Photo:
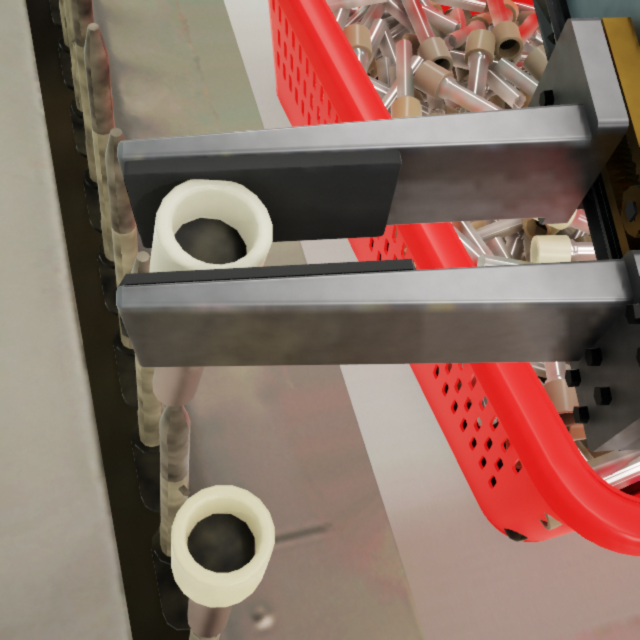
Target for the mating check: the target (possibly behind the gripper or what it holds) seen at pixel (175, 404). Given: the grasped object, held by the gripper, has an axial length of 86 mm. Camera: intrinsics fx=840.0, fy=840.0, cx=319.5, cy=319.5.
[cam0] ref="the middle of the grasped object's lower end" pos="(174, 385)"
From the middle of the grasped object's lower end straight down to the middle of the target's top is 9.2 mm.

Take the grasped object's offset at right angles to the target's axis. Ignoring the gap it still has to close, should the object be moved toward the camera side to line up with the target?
Yes

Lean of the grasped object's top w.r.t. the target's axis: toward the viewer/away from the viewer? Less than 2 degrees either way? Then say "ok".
toward

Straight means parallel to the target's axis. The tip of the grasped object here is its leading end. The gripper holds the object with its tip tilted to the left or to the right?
The tip is tilted to the left.

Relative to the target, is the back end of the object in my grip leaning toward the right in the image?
Yes

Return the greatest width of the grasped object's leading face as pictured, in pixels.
45 px

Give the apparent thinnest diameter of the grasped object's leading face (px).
41 px

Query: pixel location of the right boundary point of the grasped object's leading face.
(197, 386)

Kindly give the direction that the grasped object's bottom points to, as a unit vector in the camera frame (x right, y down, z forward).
[-0.24, 0.41, 0.88]

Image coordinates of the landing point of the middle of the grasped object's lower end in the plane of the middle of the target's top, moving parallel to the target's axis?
(174, 399)
